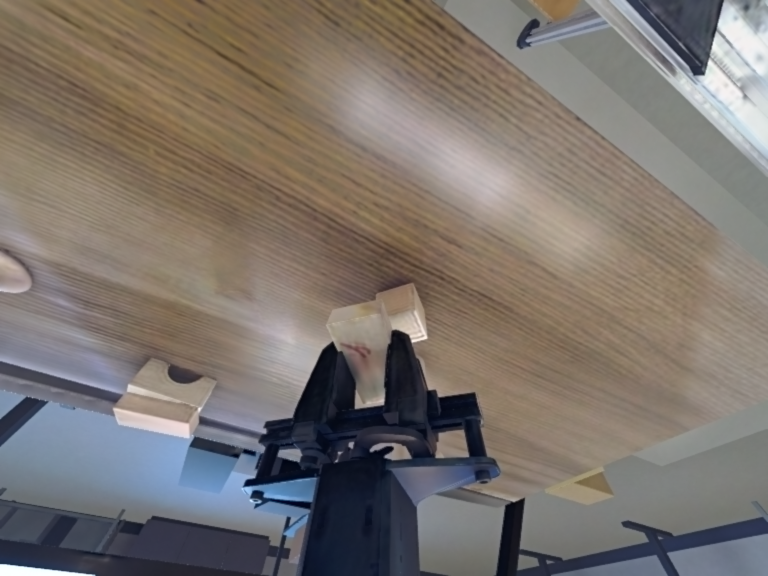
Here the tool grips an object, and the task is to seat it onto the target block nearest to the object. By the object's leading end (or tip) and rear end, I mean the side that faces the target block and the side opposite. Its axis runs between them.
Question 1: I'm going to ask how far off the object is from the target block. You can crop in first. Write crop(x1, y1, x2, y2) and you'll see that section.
crop(290, 250, 460, 420)
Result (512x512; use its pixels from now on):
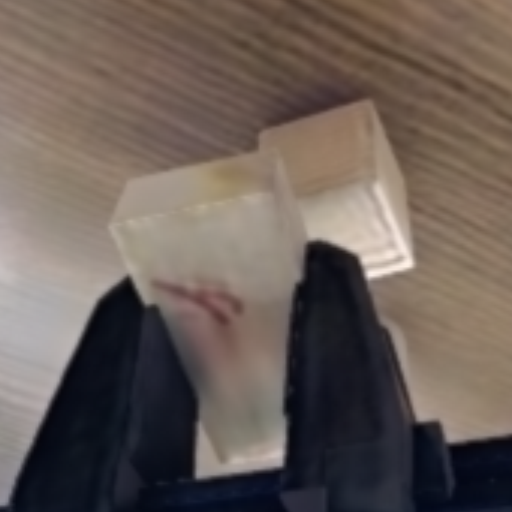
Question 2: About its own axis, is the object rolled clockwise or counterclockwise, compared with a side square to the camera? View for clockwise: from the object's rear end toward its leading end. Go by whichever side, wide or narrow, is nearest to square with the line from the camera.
Counterclockwise
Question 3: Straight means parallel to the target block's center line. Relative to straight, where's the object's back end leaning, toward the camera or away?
It's leaning toward the camera.
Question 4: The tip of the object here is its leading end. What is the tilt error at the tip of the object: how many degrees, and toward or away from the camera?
8° away from the camera
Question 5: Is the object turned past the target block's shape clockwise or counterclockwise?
clockwise
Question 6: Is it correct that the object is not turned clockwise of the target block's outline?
No
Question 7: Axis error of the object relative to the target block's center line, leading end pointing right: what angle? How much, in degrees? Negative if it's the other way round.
2
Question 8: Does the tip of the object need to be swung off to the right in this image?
No.
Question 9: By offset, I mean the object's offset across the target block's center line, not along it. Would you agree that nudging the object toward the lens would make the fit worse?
Yes
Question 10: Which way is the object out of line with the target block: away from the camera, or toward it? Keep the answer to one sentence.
It is out of line toward the camera.
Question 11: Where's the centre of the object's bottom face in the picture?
[251, 289]
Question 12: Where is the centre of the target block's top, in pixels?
[335, 241]
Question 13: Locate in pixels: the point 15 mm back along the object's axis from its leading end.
[242, 343]
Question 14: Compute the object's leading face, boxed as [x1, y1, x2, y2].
[127, 145, 360, 408]
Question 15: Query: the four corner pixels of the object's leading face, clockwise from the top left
[127, 178], [278, 145], [360, 386], [229, 408]
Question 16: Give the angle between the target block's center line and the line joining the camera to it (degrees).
45°
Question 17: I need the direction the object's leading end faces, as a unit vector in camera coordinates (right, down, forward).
[0.07, -0.47, 0.88]
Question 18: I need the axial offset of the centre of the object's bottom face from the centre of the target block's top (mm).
22 mm
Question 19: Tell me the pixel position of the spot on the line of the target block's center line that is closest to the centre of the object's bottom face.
[336, 319]
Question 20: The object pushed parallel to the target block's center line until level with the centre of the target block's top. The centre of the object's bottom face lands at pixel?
[257, 211]
